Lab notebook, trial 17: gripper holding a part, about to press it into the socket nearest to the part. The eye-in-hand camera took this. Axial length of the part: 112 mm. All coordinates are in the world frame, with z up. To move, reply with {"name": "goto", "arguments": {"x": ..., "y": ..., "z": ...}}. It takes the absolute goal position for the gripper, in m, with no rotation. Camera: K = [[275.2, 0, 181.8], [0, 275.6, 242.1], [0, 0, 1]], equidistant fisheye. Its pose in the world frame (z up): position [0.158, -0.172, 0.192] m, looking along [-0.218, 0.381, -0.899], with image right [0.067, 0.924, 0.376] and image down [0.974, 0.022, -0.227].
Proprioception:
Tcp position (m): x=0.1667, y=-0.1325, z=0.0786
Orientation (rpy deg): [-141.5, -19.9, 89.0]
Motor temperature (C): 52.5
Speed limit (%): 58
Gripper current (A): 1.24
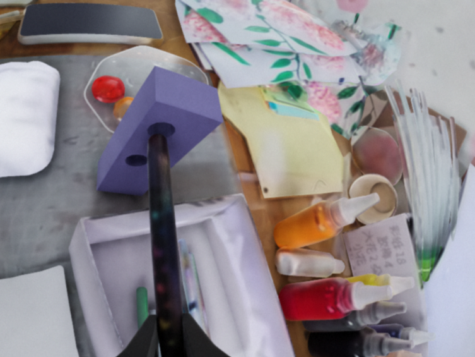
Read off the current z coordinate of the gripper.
0.0786 m
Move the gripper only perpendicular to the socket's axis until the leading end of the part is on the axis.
{"name": "goto", "arguments": {"x": 0.1667, "y": -0.1319, "z": 0.0835}}
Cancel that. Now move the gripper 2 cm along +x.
{"name": "goto", "arguments": {"x": 0.1867, "y": -0.1325, "z": 0.0786}}
